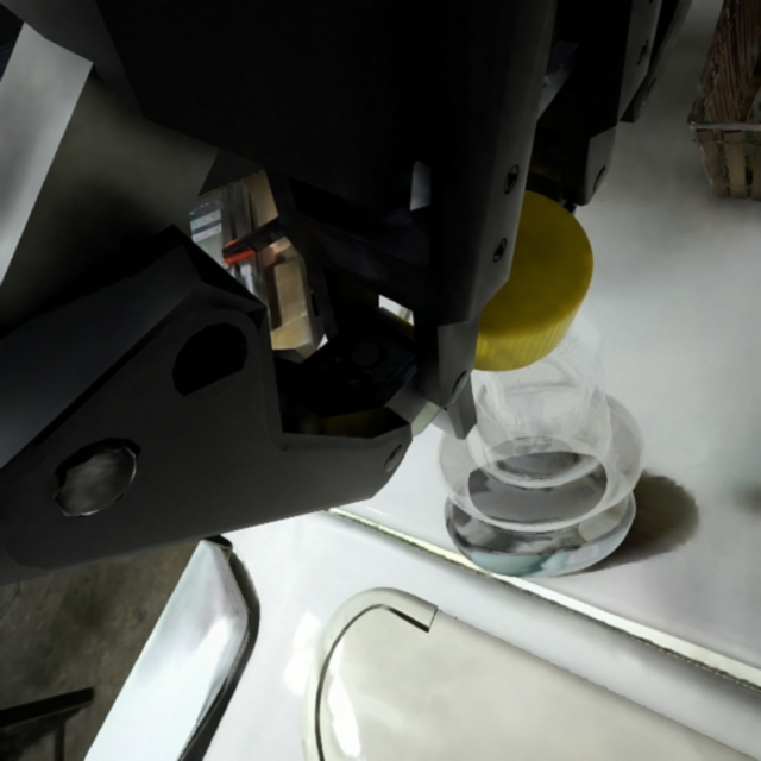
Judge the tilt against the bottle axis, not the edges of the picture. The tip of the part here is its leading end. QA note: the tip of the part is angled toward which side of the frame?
Left
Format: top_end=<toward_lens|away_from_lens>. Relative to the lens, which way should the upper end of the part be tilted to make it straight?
top_end=away_from_lens
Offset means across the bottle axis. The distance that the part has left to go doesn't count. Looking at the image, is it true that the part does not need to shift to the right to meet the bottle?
No
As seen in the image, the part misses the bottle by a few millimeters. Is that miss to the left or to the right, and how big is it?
To the left, 9.9 mm
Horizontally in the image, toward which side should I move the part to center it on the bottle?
The right.
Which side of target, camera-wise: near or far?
Far.
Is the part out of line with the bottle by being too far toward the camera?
No
